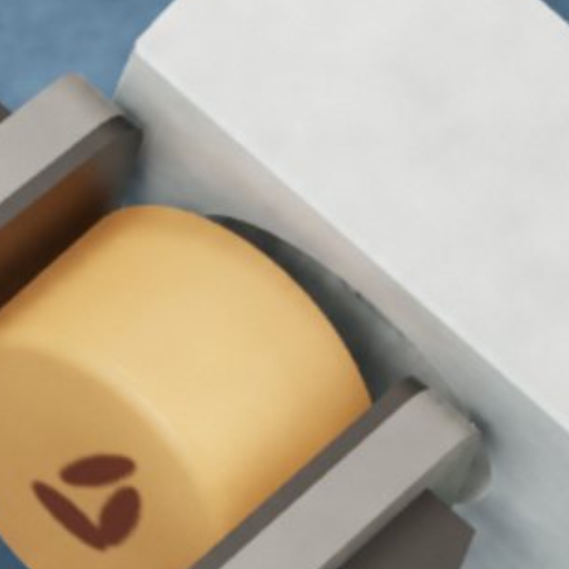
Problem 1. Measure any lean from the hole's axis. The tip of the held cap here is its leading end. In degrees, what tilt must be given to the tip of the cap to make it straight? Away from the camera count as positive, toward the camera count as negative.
-15°

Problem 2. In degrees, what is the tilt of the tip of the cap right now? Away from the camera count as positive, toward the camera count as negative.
+15°

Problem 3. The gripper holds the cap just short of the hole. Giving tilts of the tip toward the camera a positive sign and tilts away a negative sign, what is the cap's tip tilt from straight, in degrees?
-15°

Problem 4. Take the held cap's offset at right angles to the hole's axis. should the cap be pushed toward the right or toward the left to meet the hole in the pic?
toward the right
